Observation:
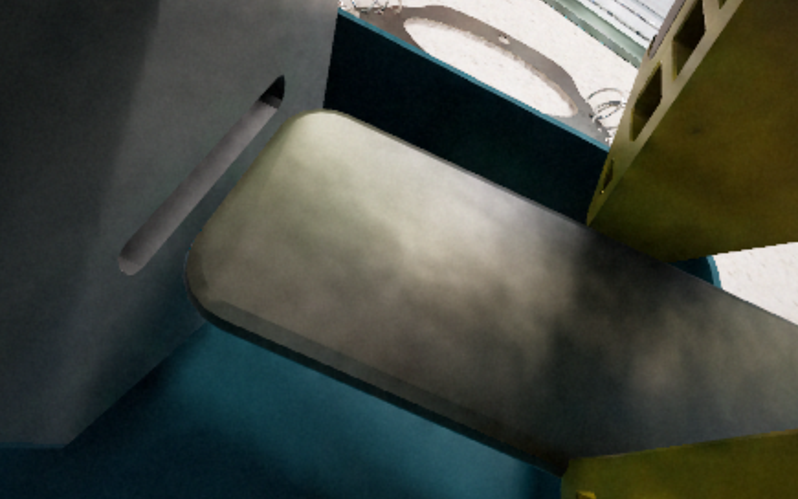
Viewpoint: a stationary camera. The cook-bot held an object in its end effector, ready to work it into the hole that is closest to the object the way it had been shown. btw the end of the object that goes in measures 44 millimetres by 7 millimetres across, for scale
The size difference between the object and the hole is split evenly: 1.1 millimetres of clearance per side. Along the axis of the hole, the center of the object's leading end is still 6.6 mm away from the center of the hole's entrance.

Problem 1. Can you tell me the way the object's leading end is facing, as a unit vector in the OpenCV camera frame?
[-0.91, -0.42, -0.04]

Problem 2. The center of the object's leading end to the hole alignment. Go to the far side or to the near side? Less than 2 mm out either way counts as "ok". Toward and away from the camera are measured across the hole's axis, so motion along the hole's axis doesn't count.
Far side

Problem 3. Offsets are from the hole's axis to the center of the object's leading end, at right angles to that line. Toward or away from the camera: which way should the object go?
Away from the camera

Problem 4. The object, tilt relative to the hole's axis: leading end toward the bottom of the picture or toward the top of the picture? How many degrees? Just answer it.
2° down

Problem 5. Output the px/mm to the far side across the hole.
2.4

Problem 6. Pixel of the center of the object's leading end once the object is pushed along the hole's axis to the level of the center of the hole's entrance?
(203, 163)

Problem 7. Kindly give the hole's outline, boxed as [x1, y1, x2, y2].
[118, 76, 285, 274]

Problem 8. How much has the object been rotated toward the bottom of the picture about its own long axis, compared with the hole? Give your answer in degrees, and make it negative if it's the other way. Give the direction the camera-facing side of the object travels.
0

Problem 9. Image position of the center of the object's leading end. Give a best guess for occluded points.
(240, 181)

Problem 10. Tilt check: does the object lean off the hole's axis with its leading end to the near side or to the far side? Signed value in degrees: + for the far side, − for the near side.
0

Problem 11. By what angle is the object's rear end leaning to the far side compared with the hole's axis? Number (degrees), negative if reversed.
0

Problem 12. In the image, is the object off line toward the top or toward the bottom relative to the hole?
Toward the bottom

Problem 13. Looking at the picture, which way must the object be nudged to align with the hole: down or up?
Up

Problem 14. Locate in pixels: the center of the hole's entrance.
(217, 162)

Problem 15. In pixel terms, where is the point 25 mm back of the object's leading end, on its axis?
(377, 244)
